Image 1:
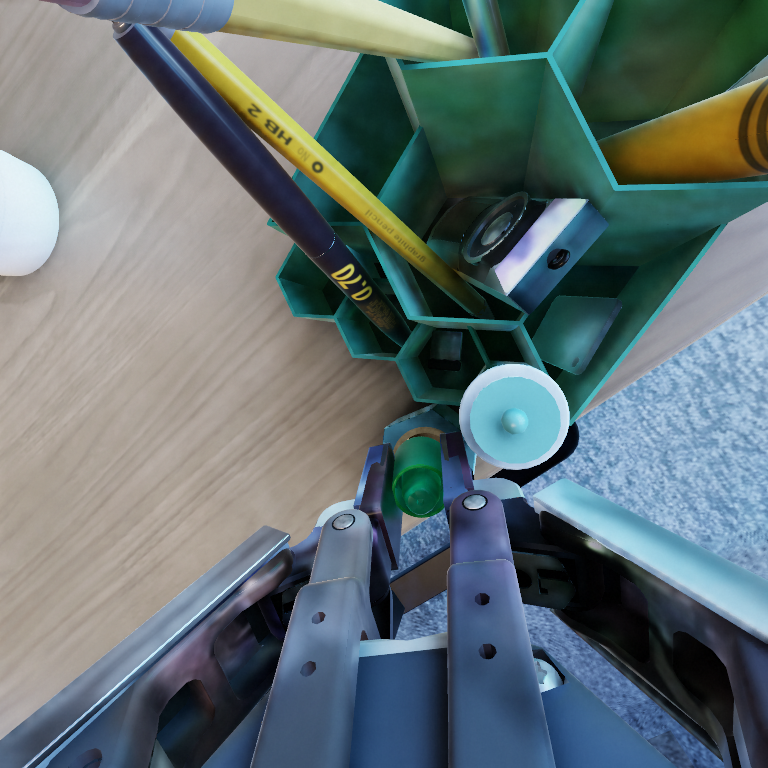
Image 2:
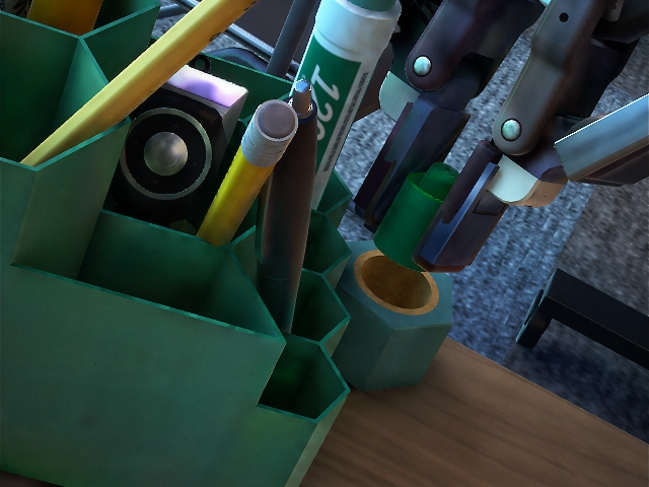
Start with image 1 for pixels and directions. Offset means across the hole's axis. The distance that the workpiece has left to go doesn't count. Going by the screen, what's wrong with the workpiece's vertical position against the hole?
It's high
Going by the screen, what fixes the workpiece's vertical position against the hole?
Bring it lower
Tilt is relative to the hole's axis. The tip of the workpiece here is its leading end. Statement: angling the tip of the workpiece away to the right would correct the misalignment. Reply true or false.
true
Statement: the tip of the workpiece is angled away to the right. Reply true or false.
false
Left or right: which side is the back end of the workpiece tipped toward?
Right
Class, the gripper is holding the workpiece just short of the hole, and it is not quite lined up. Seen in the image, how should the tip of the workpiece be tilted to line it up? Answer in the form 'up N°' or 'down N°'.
down 10°
